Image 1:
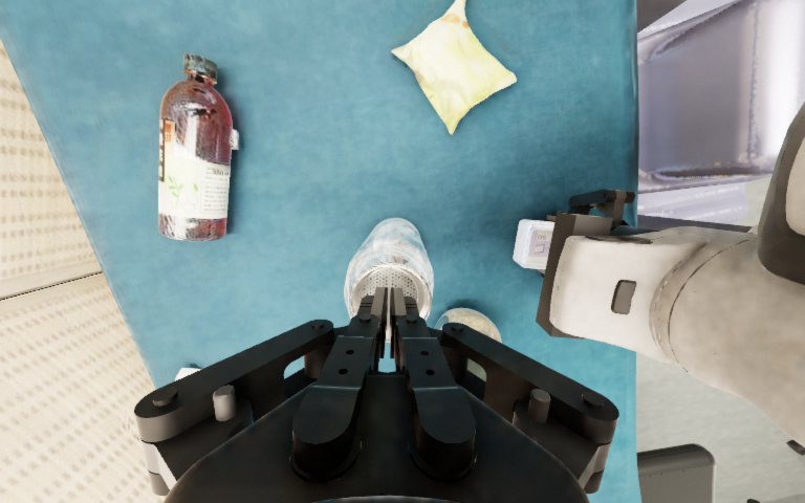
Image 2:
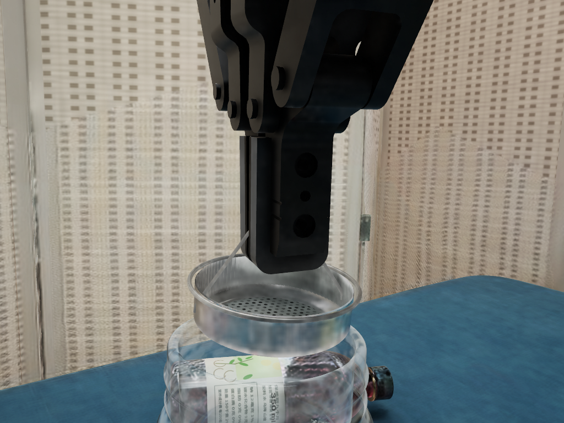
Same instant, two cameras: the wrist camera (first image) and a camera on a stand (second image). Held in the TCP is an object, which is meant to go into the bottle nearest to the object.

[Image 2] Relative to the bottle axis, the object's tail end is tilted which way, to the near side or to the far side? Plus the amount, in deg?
Near side, 5 degrees
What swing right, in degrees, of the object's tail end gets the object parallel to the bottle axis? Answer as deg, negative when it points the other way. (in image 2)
-3
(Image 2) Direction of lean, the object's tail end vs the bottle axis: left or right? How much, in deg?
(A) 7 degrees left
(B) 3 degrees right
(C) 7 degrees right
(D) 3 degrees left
B
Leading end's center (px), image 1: x=389, y=295
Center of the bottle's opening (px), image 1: x=388, y=294
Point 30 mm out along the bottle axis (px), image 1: x=385, y=314
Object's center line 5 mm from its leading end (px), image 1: x=389, y=298
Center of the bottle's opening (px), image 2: x=267, y=336
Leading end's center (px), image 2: x=271, y=323
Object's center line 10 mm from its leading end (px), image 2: x=274, y=292
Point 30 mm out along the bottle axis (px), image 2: x=269, y=239
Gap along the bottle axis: 4.5 mm
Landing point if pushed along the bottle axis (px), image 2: x=271, y=337
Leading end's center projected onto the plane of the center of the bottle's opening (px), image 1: x=389, y=293
